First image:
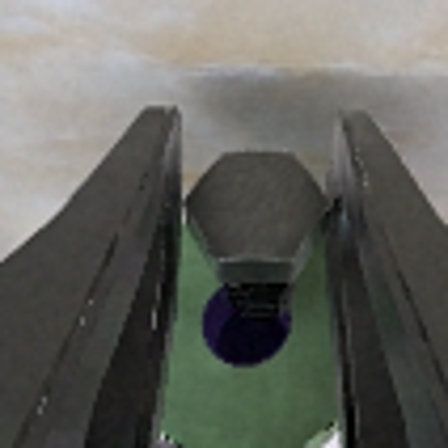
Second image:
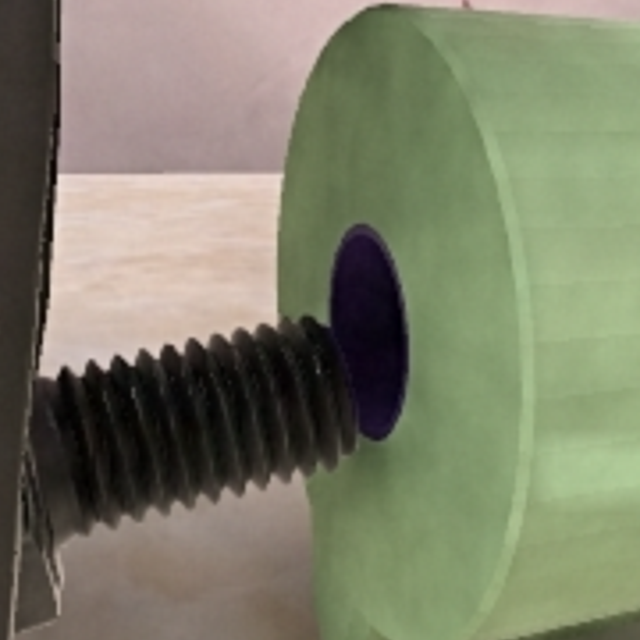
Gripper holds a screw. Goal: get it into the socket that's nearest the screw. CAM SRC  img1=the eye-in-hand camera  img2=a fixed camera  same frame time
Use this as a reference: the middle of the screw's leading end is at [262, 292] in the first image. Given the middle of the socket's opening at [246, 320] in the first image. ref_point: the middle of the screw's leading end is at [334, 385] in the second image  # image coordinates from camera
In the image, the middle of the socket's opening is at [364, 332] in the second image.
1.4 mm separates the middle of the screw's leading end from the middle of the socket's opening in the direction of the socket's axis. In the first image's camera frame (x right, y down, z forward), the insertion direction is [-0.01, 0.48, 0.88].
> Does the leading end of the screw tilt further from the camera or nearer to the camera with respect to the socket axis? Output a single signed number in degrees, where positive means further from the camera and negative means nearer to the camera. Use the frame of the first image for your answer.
-8
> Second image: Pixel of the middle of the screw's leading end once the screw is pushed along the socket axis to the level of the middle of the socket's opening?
[349, 384]
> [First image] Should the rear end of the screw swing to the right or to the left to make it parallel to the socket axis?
Left
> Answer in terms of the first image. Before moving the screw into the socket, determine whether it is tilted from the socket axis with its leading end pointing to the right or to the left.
Left
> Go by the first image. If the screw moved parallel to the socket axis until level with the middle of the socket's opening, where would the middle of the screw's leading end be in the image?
[262, 294]
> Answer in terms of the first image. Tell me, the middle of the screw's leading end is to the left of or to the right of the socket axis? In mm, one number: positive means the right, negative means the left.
4
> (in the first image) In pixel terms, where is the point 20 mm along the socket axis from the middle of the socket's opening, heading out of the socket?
[238, 291]
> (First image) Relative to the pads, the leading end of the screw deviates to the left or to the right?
Right
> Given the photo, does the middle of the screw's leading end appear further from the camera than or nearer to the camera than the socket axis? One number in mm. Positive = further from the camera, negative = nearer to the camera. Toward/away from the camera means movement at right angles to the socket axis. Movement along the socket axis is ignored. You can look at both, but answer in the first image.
5
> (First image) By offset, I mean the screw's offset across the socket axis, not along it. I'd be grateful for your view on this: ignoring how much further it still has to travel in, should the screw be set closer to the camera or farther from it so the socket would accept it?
closer
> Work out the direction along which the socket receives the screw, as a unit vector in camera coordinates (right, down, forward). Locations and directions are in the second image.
[0.91, -0.07, 0.42]
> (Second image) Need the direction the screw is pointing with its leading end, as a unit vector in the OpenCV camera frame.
[0.91, -0.20, 0.36]
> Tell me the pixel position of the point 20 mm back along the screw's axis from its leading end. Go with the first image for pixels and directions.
[260, 243]
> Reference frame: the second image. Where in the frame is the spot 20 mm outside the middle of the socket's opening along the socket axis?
[114, 352]
